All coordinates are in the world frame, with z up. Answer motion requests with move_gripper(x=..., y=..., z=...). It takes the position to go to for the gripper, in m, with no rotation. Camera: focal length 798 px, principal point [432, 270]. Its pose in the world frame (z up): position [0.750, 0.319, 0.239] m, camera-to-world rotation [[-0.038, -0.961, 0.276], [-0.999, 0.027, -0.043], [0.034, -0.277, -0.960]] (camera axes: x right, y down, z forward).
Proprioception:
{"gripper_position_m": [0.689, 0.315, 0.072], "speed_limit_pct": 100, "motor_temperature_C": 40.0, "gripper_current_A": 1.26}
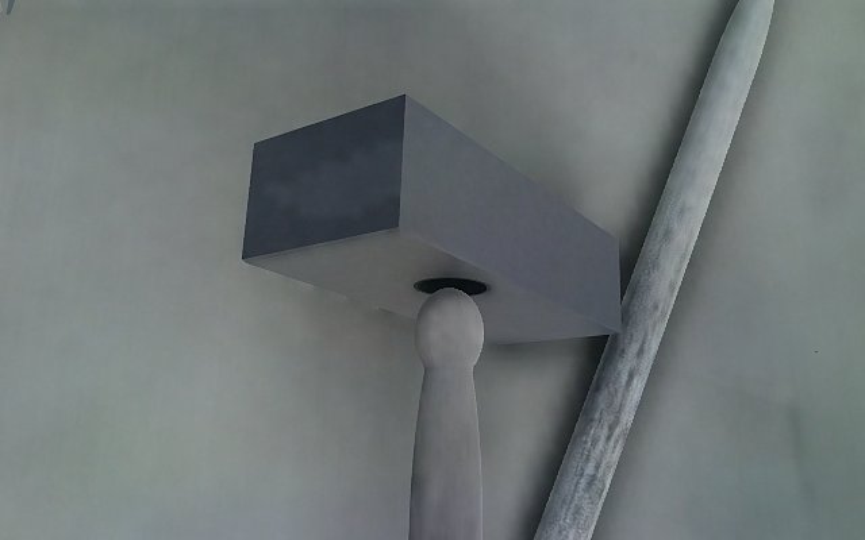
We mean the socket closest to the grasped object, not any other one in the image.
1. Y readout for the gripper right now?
0.315
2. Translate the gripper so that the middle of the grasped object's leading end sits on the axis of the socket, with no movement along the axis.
move_gripper(x=0.689, y=0.314, z=0.065)
